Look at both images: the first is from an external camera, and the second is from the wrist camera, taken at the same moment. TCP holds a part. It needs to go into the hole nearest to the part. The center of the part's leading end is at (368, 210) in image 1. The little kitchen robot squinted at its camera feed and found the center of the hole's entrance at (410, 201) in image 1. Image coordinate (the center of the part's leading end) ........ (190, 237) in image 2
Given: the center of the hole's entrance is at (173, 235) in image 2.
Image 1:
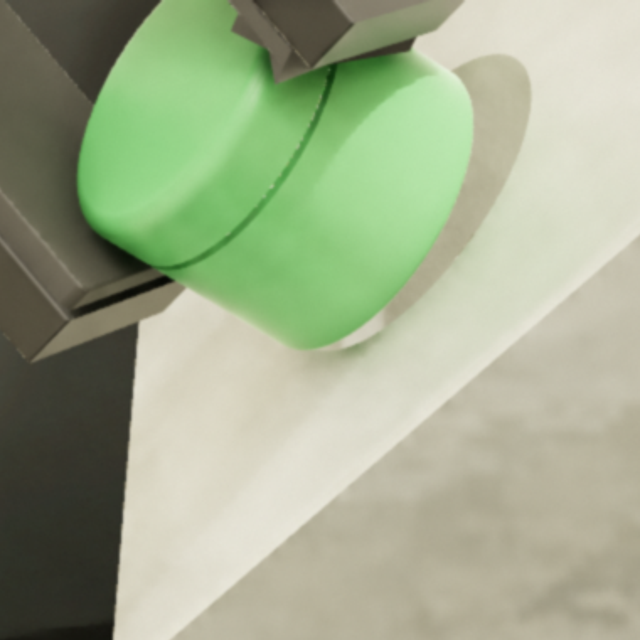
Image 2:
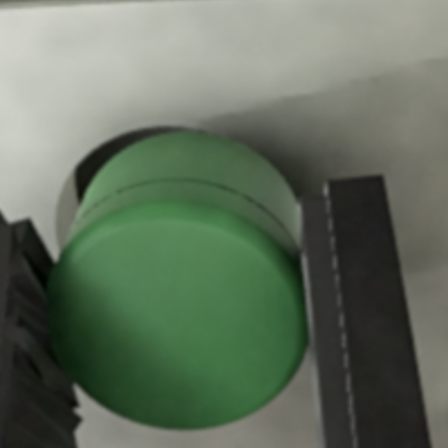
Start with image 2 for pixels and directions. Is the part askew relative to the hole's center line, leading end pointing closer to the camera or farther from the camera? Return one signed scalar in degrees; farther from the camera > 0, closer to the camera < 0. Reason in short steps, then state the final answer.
If it were straight, the part would be seen about 32° from end-on
It's seen about 26° from end-on
Its tail end leans 32 - 26 = 6° closer to the camera, so its leading end points farther from the camera
Answer: 6

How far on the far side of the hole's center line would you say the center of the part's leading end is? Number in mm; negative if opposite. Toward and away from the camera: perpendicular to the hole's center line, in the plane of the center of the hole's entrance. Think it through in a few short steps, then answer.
Image 2: leading end at (190, 237), hole at (173, 235)
Image 1: leading end at (368, 210), hole at (410, 201)
Let g be the gap along the axis, d the offset away from image 2's camera, and s the offset to the right in image 2
s ≈ 2.4 mm
In image 2 it looks -0.2 mm out along the axis: 0.53 g + 0.85 d - 0.01 s = -0.2
In image 1 it looks 2.9 mm out along the axis: 0.92 g + 0.29 d + 0.25 s = 2.9
Solving: g = 3.2 mm, d = -2.2 mm
Answer: -2.2

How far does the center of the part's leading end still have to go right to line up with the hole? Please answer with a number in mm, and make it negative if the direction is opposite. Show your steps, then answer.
Leading end at (190, 237), hole at (173, 235)
Gap along the axis ≈ 3.1 mm
Pushed straight in, it lands at (192, 226)
Its miss has a component of 16.4 px right
Scale that way ≈ 6.88 px/mm
Offset = 16.4 / 6.88 = 2.4 mm
Answer: -2.4
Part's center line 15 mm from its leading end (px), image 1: (253, 138)
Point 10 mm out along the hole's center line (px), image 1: (335, 146)
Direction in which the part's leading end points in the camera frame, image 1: [0.76, 0.46, 0.46]
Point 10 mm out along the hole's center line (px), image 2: (167, 273)
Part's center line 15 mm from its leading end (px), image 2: (182, 287)
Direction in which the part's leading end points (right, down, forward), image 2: [0.03, -0.28, 0.96]
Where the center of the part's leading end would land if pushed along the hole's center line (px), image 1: (392, 227)
